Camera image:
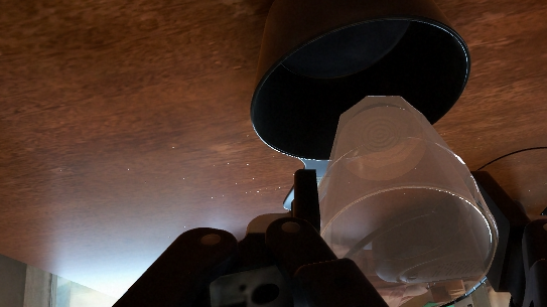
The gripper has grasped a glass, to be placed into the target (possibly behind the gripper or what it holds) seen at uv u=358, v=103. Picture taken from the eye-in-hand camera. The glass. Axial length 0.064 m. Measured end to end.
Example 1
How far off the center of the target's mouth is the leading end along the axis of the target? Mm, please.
12.0 mm
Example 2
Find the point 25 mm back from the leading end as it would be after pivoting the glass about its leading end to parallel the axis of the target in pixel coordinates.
(392, 194)
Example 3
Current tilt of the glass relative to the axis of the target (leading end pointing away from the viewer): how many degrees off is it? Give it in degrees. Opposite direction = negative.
30
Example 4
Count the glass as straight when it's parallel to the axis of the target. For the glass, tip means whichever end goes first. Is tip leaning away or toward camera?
away
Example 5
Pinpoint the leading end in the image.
(379, 133)
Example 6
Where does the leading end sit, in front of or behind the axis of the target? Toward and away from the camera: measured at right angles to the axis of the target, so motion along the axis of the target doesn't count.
Behind
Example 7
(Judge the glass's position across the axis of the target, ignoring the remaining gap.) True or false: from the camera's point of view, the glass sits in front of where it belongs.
False
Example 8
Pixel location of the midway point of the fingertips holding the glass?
(386, 193)
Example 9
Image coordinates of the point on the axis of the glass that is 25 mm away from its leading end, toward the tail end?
(387, 172)
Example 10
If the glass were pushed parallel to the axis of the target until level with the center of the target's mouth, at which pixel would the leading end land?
(373, 105)
